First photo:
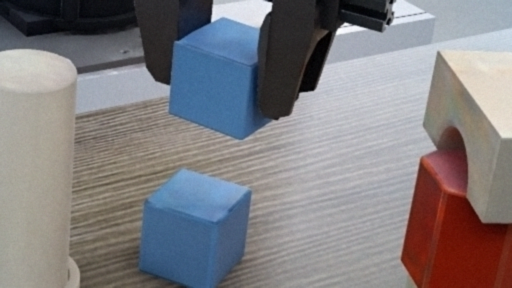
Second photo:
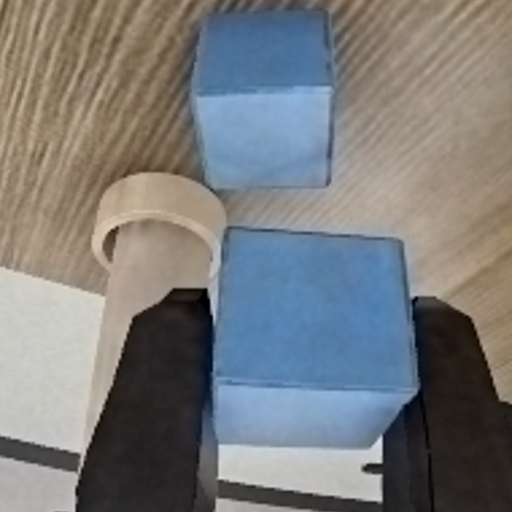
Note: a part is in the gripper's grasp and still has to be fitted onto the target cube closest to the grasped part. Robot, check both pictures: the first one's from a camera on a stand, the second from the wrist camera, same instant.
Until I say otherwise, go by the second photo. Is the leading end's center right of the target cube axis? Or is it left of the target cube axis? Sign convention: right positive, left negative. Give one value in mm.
7.4
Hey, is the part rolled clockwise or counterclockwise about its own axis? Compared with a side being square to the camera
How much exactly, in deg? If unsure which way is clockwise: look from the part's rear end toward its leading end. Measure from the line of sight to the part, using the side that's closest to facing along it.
clockwise, 8°
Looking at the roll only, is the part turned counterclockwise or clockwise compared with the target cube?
clockwise
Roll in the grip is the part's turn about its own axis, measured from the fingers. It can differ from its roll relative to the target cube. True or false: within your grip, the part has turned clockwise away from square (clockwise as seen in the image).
True
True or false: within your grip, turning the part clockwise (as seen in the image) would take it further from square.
True
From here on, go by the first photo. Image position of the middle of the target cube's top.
[199, 194]
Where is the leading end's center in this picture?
[227, 113]
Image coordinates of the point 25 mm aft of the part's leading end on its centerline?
[235, 45]
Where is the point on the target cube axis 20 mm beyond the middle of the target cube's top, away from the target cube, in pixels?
[204, 144]
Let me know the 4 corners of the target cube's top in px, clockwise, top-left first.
[142, 201], [181, 165], [253, 188], [218, 225]
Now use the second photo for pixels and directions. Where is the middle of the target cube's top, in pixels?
[266, 144]
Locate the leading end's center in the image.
[302, 279]
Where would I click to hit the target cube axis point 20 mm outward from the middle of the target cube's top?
[263, 218]
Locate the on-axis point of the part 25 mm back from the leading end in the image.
[303, 412]
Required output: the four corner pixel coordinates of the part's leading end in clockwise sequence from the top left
[222, 222], [405, 236], [364, 323], [217, 314]
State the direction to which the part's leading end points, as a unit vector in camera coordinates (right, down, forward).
[0.02, -0.86, 0.51]
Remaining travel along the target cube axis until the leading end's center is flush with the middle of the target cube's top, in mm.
34.2 mm
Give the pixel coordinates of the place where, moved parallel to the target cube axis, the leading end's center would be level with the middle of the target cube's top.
[301, 142]
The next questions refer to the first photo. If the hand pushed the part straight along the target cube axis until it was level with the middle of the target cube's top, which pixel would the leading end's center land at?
[218, 200]
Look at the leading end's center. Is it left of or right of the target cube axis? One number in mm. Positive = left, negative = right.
-6.9
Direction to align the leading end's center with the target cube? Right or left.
left
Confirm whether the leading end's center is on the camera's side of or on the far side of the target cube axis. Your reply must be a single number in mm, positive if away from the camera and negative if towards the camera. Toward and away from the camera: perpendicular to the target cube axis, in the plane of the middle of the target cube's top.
-2.5
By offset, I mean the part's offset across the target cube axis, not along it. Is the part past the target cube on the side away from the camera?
No
